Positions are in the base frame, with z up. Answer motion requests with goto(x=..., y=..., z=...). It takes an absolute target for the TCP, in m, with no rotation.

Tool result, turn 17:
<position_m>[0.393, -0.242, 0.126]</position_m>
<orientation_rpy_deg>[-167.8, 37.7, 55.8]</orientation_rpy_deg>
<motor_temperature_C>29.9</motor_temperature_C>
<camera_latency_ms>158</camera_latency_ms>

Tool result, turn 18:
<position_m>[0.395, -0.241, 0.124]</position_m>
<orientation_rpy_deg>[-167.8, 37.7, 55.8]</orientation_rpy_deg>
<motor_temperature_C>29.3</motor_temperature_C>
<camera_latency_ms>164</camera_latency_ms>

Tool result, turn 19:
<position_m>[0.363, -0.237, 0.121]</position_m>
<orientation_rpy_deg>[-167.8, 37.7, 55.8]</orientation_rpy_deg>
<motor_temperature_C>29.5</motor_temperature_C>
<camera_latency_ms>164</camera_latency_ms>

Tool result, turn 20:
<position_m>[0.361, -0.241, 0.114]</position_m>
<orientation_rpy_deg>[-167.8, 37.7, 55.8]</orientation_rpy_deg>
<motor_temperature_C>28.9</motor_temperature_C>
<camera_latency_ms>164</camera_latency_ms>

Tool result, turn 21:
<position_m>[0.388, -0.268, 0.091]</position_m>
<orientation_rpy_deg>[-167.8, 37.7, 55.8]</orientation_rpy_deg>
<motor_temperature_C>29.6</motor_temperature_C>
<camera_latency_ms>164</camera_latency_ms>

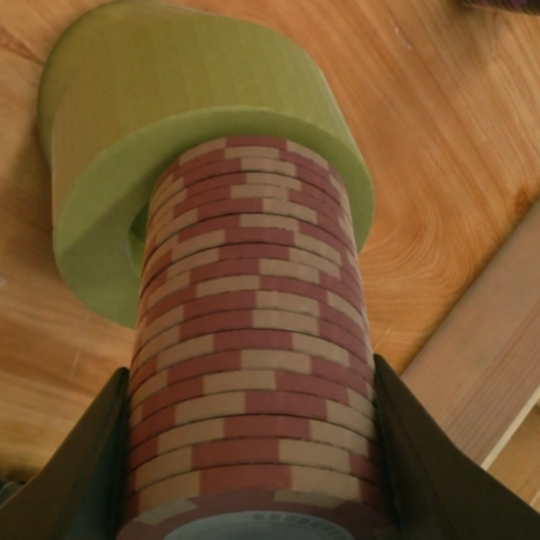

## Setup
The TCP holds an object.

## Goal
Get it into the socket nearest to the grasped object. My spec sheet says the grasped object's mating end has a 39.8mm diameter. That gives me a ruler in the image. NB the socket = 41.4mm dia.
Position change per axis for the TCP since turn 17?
[-0.005, -0.026, -0.035]
